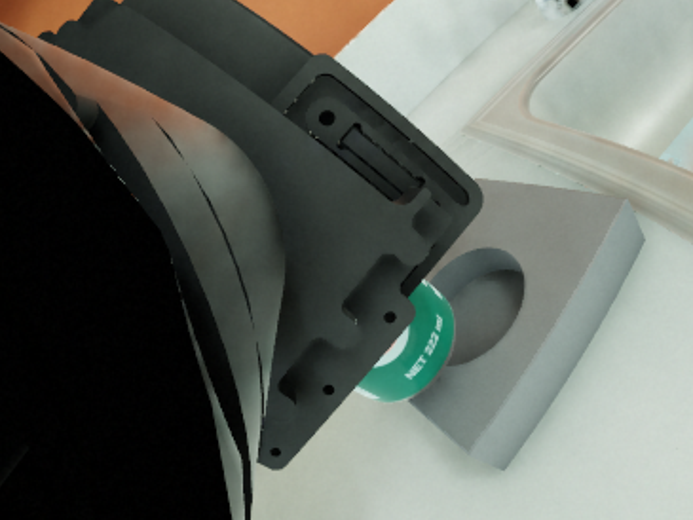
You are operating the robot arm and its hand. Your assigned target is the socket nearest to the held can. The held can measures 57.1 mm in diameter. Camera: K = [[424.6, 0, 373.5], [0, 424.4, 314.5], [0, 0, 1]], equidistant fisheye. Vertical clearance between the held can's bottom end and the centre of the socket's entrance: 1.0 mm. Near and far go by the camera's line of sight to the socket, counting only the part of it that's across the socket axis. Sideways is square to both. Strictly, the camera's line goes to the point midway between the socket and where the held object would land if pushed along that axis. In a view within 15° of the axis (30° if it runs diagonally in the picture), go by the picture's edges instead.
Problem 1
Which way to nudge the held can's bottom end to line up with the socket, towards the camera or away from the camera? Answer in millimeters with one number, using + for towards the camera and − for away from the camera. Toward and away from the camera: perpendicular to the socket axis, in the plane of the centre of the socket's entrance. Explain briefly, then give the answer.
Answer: Leading end at (412,350), socket at (464,303)
Gap along the axis ≈ 1.0 mm
Pushed straight in, it lands at (414,351)
Its miss has a component of 10.4 px away from the camera
Scale that way ≈ 1.45 px/mm
Offset = 10.4 / 1.45 = 7.2 mm
Answer: 7.2
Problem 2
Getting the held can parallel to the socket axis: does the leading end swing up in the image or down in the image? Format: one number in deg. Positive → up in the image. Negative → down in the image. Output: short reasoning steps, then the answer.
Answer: Leading end at (412,350)
10 mm back along its center line: (398,341)
If it were straight, that would be at (398,341)
The difference has a component of 0.2 px down in the image
At about 2.22 px/mm, that's 0.2 / 2.22 = 0.1 mm
Its back end leans asin(0.1 / 10) = 1° that way, so its leading end points up in the image
Answer: -1
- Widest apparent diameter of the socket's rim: 135 px
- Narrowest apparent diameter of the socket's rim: 91 px
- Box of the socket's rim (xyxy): [411, 247, 524, 365]
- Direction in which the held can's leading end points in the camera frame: [0.69, 0.47, 0.56]
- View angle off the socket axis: 48 deg
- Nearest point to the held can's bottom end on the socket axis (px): (463,302)
